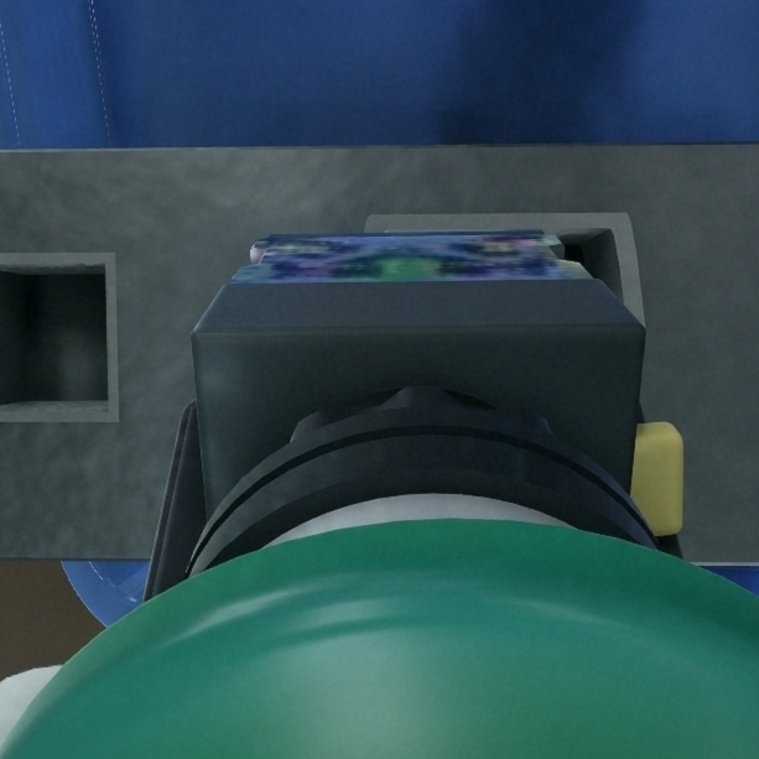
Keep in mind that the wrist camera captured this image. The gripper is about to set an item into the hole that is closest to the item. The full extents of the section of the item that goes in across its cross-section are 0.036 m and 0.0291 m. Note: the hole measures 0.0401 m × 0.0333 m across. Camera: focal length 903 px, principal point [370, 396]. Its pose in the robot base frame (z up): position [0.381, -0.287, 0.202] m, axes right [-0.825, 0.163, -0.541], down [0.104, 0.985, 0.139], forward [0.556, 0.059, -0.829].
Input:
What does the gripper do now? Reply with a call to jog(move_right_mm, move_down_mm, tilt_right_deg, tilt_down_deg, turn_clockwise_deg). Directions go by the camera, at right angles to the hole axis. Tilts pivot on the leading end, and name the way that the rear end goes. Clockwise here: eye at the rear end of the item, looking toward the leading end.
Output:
jog(14.2, -1.9, -1, -17, 0)
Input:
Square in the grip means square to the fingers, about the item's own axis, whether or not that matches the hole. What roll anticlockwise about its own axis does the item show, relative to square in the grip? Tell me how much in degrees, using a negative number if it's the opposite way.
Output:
-1.0
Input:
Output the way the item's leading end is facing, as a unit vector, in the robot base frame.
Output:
[0.47, -0.30, -0.83]
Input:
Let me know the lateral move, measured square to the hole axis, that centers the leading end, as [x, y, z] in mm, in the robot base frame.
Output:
[-12.3, 0.5, -7.4]
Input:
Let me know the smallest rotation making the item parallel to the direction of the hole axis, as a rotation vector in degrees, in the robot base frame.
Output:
[15, -2, 9]
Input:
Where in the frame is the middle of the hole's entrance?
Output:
[496, 336]
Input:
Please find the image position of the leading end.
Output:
[405, 353]
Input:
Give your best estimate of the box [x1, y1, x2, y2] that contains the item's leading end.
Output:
[255, 230, 558, 464]
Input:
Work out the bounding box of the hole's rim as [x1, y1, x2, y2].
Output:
[367, 227, 628, 442]
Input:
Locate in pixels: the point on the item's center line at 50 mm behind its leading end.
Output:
[422, 604]
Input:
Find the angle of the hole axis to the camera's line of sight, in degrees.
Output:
5.8°
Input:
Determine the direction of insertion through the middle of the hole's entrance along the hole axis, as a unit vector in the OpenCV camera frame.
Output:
[0.04, -0.07, 1.00]
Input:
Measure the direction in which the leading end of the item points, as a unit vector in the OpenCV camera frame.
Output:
[0.01, -0.36, 0.93]
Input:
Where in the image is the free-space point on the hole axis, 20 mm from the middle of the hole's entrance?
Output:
[511, 336]
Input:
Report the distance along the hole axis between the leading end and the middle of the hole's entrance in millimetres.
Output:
Unclear when looking along the axis: roughly 35 to 50 mm. A side view would settle it.
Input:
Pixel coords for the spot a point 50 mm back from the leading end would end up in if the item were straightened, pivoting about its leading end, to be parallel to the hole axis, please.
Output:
[406, 368]
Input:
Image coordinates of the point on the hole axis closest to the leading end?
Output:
[530, 336]
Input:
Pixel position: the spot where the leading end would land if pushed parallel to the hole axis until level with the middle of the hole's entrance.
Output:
[405, 348]
